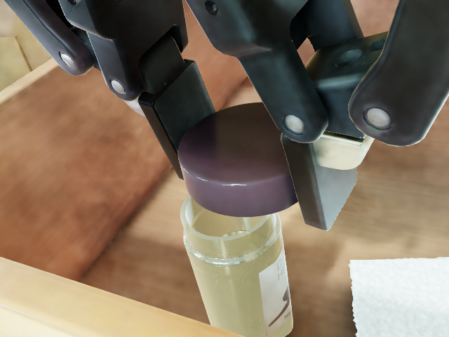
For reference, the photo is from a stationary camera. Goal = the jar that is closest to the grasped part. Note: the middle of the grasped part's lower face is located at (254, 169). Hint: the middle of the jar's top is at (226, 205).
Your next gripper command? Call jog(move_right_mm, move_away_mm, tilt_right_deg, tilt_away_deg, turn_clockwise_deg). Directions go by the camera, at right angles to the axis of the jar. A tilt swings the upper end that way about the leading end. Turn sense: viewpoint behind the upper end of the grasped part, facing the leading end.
jog(-12.1, 24.7, 0, -2, 0)
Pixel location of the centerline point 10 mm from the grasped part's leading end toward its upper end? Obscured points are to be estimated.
(249, 143)
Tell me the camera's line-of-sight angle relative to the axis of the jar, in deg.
48
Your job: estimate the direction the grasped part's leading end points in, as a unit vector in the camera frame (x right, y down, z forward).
[0.17, 0.79, 0.58]
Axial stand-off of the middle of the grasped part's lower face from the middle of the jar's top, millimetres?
35.2 mm
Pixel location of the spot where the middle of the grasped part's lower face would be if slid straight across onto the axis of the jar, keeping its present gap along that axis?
(210, 134)
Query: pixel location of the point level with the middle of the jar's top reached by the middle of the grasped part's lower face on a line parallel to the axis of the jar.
(266, 244)
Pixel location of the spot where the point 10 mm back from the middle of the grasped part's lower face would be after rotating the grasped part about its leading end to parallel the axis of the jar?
(250, 143)
